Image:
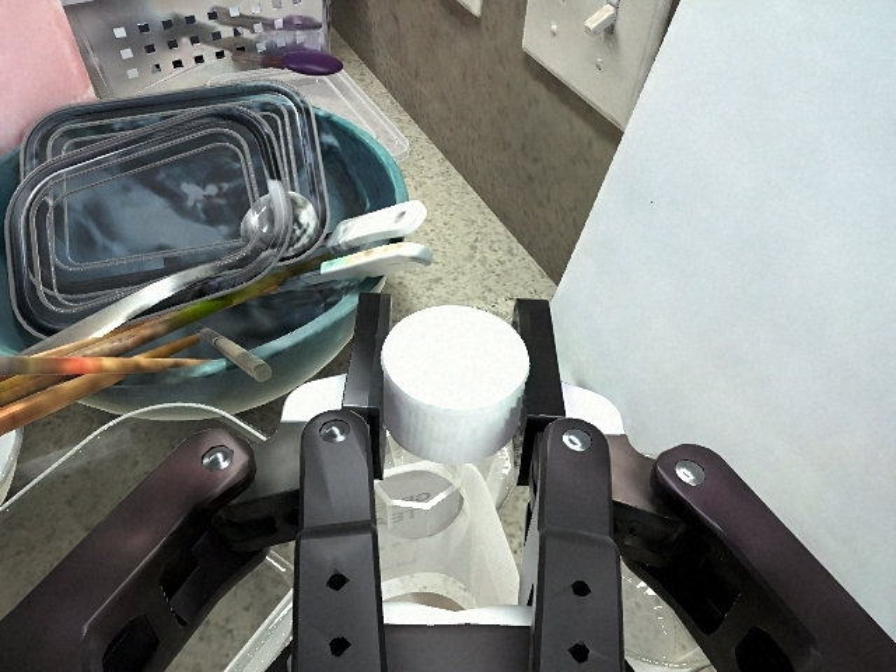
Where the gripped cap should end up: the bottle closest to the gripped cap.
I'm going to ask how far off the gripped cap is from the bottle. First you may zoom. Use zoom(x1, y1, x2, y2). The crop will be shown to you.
zoom(290, 300, 530, 540)
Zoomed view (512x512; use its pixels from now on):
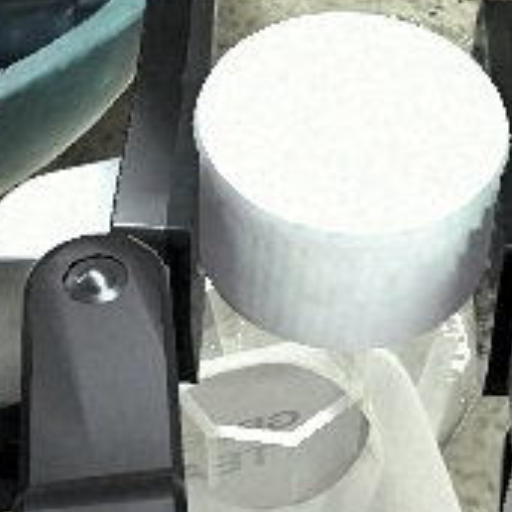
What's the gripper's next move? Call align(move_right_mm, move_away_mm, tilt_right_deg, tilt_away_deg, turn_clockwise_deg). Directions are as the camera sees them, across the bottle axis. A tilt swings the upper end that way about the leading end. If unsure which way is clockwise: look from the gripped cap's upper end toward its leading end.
align(-7.7, -0.8, -1, -5, 0)
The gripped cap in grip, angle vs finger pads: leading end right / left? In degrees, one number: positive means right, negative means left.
0
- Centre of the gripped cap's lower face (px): [342, 229]
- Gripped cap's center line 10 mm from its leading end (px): [348, 162]
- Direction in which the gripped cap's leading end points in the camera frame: [-0.06, 0.72, 0.69]
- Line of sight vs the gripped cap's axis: 40 degrees
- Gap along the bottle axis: 22.6 mm
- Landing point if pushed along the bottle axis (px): [332, 344]
